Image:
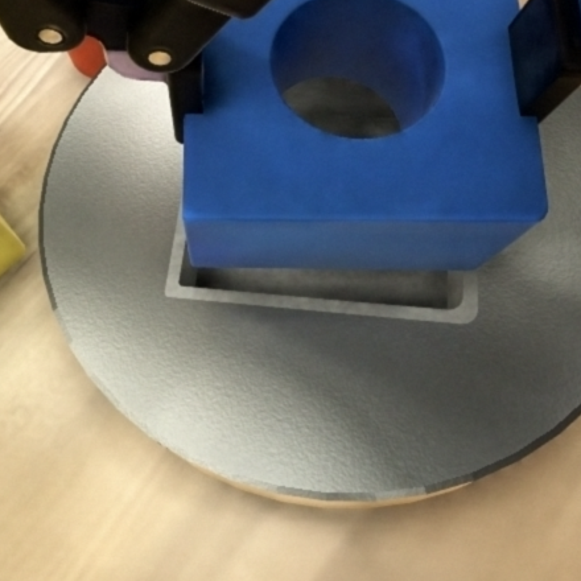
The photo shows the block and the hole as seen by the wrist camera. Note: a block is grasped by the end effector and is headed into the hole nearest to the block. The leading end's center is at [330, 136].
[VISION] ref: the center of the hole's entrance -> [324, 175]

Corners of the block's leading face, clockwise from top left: [197, 21], [454, 20], [486, 271], [190, 268]
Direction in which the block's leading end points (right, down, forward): [0.04, 0.33, 0.94]
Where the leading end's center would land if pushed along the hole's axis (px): [329, 165]
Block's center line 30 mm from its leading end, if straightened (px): [333, 65]
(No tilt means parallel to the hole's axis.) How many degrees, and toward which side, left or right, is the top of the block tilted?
7 degrees, right
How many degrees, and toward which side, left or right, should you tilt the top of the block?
7 degrees, left
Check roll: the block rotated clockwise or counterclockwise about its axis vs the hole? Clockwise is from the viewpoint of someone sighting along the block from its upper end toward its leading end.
Counterclockwise
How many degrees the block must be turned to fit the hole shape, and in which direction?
7° clockwise
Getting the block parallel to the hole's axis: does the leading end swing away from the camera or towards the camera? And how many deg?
Towards, 8°
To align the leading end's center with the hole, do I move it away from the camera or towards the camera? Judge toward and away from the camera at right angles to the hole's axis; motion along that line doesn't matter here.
Towards
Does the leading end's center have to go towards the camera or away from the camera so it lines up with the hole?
Towards
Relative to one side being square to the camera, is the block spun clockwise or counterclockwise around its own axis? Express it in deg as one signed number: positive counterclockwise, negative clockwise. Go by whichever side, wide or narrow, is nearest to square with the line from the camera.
20
